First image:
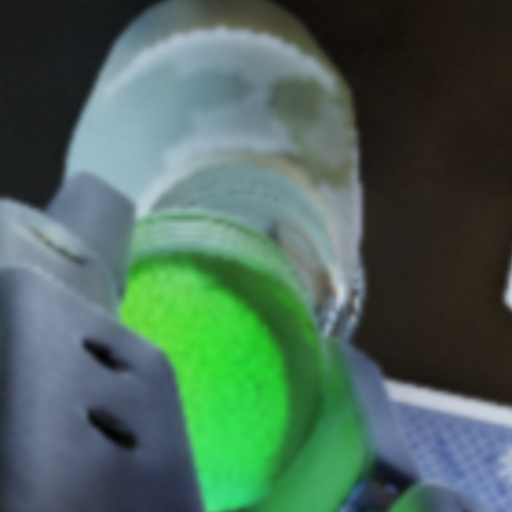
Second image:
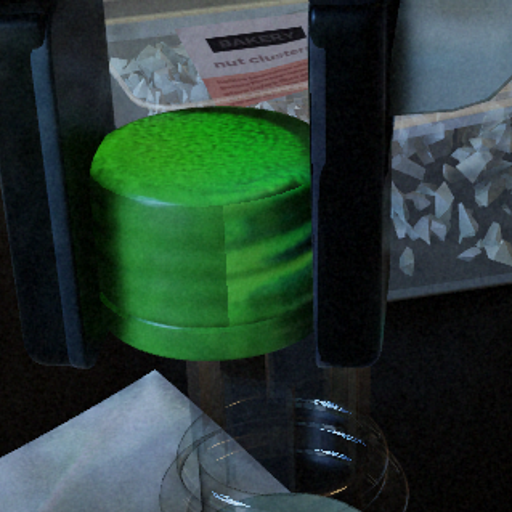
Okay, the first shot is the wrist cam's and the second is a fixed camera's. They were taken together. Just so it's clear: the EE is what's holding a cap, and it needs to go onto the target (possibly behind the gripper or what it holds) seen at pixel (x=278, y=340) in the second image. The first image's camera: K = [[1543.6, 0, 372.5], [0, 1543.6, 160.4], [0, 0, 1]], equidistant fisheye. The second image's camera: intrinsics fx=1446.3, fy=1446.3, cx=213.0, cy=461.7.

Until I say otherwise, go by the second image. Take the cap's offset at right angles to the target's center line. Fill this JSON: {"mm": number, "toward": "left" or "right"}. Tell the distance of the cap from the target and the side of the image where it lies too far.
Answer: {"mm": 6.4, "toward": "left"}
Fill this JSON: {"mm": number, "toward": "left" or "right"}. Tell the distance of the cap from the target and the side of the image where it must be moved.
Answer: {"mm": 6.4, "toward": "right"}
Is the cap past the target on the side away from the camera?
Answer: No
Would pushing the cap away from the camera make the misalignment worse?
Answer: No
